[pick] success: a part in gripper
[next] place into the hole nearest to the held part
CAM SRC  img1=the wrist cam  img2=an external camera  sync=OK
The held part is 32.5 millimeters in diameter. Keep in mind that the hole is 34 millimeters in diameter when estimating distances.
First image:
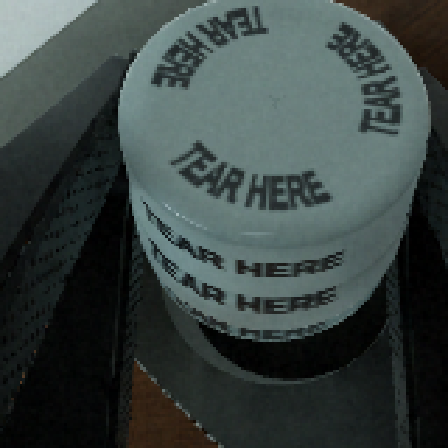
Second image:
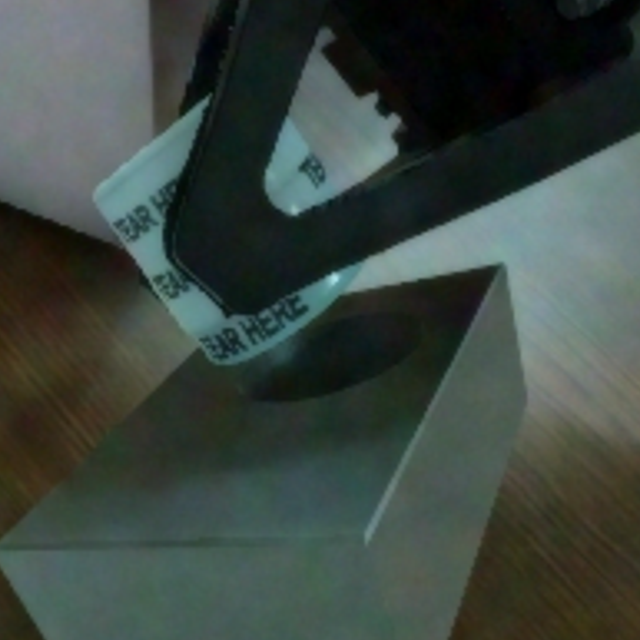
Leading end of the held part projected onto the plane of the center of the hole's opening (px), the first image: (277, 243)
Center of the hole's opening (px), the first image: (279, 271)
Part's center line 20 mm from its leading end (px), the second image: (218, 202)

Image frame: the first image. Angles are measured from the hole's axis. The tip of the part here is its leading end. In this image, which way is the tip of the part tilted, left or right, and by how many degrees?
Left, 7 degrees
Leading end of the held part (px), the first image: (269, 231)
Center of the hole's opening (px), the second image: (328, 354)

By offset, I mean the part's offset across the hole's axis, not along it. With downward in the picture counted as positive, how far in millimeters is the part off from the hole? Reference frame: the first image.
-4.4 mm

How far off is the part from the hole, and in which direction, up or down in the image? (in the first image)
4.4 mm up
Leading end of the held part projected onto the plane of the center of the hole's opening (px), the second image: (307, 365)
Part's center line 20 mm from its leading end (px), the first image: (272, 160)
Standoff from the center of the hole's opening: 10.6 mm
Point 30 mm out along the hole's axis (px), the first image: (252, 243)
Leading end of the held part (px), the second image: (289, 307)
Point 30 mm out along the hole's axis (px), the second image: (276, 178)

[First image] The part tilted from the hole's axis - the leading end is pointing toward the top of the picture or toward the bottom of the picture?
Down

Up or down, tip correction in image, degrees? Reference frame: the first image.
Up 15°
